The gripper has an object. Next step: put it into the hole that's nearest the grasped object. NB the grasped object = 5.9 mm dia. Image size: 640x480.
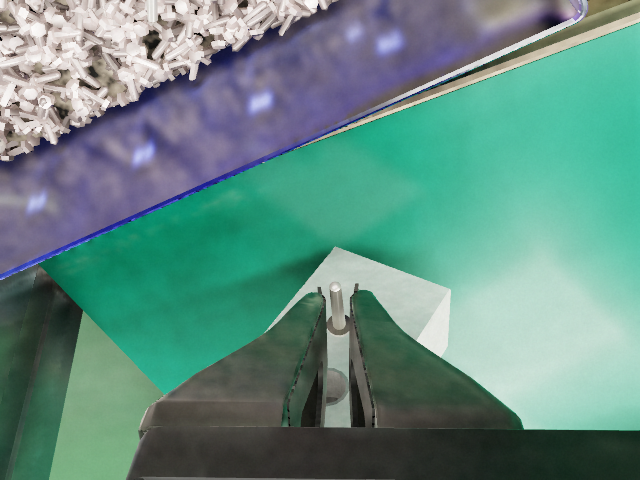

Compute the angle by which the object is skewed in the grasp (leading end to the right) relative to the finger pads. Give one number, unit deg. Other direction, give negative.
2

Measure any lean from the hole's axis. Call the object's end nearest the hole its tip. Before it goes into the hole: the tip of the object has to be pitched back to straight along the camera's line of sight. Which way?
Toward the lens

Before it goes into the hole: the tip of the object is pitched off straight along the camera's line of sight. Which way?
Away from the lens

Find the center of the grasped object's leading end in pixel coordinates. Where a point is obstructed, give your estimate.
(339, 328)

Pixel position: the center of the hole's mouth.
(326, 386)

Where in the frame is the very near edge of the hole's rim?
(327, 403)

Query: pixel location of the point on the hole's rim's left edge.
(306, 388)

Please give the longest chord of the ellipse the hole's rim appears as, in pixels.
40

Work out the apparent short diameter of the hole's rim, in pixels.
33

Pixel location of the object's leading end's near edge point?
(341, 340)

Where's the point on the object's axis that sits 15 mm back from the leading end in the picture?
(336, 295)

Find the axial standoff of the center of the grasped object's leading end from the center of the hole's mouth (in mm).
22.5

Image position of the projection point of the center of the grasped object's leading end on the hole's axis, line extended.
(318, 330)

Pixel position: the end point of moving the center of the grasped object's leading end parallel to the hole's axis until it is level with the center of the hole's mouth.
(345, 384)

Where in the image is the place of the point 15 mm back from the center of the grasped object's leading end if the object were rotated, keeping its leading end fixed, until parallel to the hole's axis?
(335, 285)
